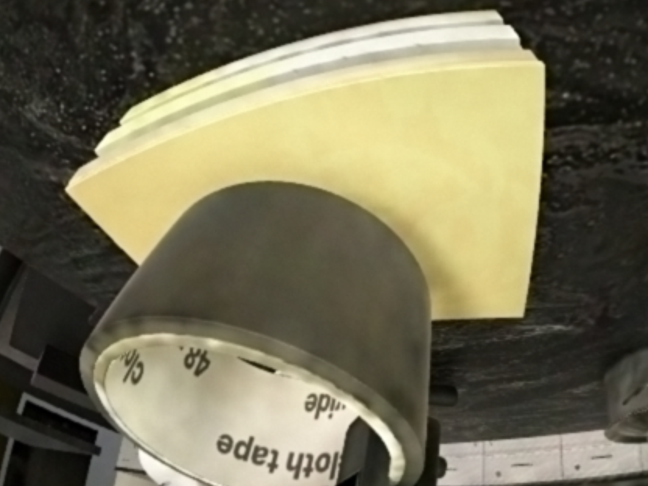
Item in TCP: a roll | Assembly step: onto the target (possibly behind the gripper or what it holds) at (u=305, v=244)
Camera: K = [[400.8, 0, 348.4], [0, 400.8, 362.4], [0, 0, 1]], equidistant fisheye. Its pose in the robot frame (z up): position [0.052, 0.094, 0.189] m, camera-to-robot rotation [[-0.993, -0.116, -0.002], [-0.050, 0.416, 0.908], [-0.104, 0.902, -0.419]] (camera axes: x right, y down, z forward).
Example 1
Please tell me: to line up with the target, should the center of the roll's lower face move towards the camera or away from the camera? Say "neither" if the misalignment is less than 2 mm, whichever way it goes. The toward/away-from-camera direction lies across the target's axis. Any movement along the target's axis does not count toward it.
neither
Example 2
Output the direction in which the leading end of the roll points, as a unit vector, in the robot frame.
[-0.07, 0.23, -0.97]
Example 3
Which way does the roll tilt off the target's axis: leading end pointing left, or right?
Right
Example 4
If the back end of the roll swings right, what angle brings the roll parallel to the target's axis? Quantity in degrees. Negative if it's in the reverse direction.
+6
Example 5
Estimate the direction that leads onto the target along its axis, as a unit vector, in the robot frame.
[0.00, 0.00, -1.00]
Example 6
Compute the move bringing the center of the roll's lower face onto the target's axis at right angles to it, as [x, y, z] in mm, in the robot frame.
[-1.1, -0.1, 0.0]
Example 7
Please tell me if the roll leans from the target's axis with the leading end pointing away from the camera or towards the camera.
Away
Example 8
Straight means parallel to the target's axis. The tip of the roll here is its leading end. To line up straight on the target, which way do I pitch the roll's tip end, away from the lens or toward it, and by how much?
Toward the lens, 13°
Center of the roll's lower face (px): [288, 308]
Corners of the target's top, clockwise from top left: [61, 191], [546, 63], [524, 317], [210, 334]
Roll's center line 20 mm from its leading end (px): [270, 357]
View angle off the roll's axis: 47 degrees
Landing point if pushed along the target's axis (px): [302, 244]
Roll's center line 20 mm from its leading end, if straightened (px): [277, 366]
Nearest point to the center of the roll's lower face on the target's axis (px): [292, 308]
